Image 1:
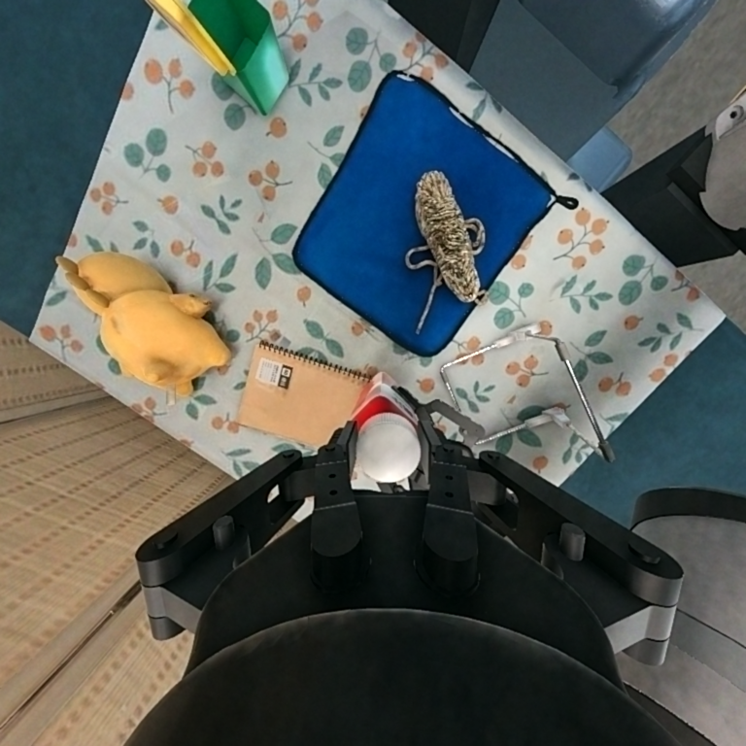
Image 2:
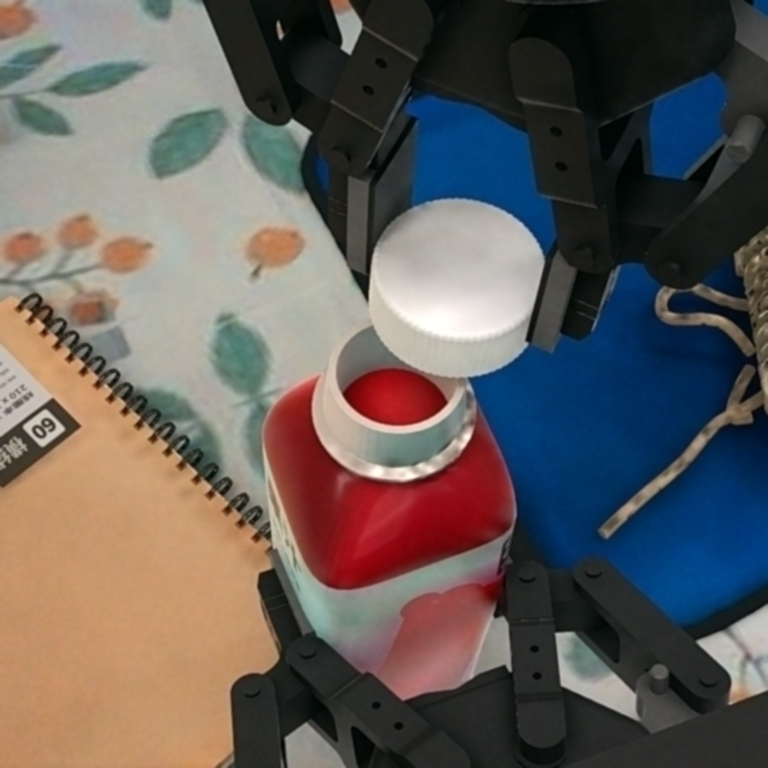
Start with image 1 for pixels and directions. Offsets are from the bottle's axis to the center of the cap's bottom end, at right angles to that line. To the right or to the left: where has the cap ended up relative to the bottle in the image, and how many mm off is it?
To the right, 5.2 mm

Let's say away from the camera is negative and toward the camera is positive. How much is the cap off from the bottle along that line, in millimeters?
+19.5 mm

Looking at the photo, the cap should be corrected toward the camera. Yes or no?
No
